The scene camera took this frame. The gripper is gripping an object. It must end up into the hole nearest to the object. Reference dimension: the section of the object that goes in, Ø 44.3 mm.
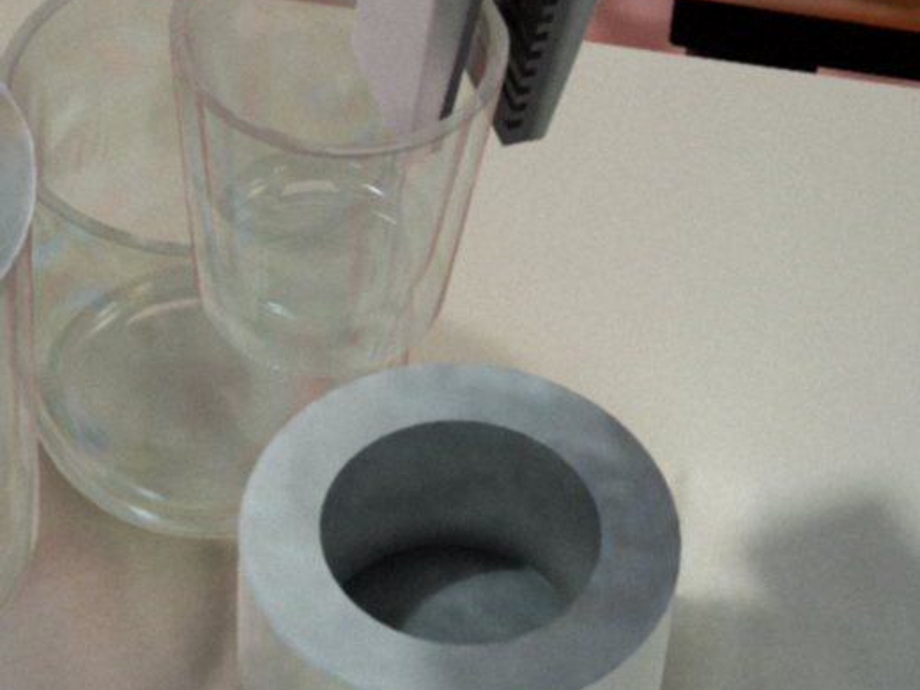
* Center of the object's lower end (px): (320, 285)
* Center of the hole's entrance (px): (460, 529)
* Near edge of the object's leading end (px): (312, 381)
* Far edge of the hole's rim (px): (465, 420)
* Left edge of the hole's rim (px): (319, 521)
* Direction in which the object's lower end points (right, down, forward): [-0.10, 0.65, 0.75]
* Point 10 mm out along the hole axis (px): (464, 490)
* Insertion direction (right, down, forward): [-0.07, 0.66, 0.75]
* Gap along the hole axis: 39.2 mm
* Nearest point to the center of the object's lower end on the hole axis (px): (474, 371)
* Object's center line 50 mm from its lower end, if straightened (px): (327, 54)
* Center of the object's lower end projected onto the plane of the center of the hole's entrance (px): (315, 445)

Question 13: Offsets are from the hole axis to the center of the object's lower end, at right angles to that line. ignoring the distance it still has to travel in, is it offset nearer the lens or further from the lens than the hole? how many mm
further from the lens, 15.6 mm

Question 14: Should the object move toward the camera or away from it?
toward

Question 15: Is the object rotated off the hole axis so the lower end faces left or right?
Left

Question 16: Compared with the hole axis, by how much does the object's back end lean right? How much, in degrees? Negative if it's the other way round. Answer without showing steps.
2
